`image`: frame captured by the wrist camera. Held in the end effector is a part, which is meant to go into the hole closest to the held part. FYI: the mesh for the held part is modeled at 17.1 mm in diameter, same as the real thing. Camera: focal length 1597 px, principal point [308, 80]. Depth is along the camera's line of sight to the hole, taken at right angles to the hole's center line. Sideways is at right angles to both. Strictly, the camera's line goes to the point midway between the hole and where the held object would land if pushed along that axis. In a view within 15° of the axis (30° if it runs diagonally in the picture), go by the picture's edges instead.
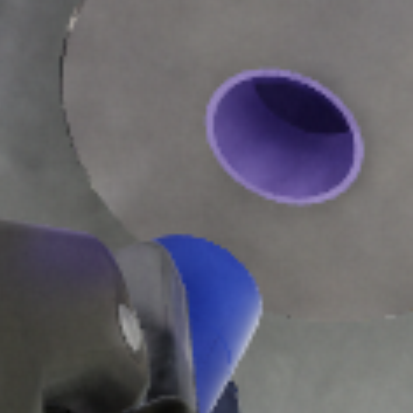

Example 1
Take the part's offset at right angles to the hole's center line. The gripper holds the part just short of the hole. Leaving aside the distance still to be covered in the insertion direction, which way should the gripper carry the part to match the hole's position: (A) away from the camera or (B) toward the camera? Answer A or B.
B
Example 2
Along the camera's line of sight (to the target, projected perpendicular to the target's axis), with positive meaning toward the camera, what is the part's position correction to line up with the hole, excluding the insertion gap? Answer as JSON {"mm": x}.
{"mm": 5.9}
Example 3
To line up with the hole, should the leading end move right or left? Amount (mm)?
Right, 0.9 mm
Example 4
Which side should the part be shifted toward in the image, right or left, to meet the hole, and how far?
Right, 0.9 mm
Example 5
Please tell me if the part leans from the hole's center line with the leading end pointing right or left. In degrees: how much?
Right, 1°
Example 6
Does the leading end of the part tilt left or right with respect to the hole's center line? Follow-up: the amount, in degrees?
Right, 1°
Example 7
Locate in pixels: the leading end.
[195, 290]
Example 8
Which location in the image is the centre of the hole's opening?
[283, 138]
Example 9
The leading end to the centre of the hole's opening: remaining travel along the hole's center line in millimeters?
26.3 mm
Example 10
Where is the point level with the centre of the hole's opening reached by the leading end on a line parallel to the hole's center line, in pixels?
[261, 164]
